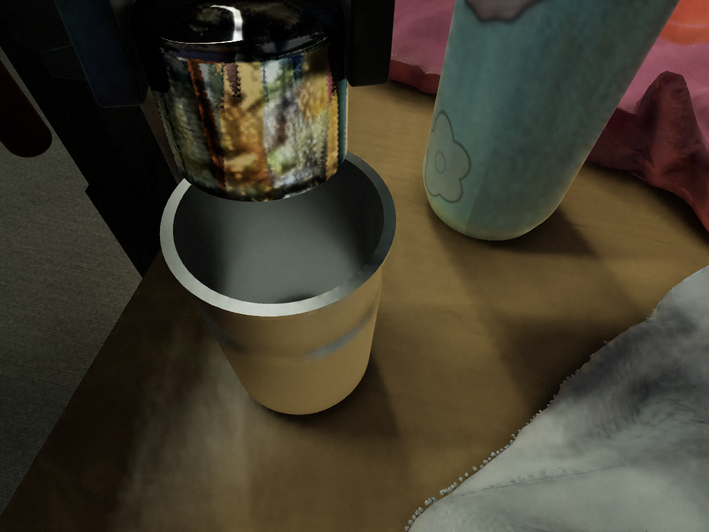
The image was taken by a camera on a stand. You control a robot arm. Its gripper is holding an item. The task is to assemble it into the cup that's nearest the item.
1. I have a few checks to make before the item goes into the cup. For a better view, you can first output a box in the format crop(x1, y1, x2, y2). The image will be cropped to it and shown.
crop(20, 10, 460, 450)
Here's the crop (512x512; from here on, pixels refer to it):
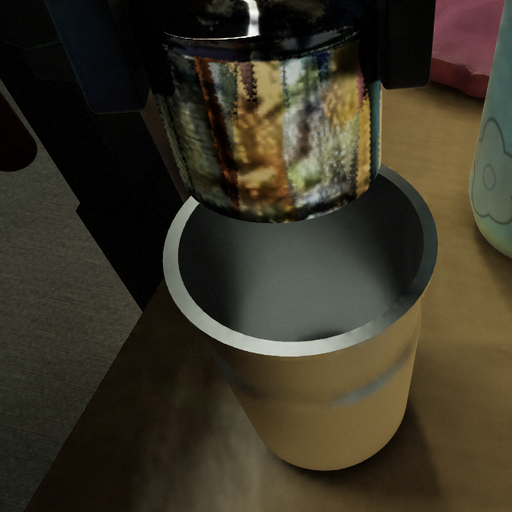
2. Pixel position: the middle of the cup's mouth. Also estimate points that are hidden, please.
[303, 238]
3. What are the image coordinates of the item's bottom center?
[283, 160]
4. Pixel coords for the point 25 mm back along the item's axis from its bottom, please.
[260, 23]
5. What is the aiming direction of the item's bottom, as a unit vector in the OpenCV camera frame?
[-0.01, 0.65, 0.76]
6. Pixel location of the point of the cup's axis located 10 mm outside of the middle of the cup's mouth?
[297, 205]
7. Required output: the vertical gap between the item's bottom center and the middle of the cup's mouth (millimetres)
16.9 mm
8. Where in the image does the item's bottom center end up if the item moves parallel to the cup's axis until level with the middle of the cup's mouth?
[294, 221]
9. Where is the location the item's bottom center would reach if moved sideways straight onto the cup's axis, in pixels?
[292, 178]
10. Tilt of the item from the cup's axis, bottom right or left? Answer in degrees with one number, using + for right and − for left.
-1
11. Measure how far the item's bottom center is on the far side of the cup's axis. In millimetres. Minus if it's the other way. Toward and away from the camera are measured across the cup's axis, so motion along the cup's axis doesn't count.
5.3
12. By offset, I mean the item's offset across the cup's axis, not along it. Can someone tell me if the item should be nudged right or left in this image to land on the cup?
It should be nudged right.
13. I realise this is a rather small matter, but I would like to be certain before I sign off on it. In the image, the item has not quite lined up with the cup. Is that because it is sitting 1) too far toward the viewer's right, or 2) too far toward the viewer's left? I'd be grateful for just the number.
2
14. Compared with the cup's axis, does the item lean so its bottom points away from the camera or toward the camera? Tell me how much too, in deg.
Toward, 6°
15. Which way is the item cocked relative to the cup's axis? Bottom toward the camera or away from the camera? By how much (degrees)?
Toward, 6°
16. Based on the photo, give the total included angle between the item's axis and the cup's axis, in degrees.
6°
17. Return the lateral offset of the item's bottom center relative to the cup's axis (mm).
5.4 mm
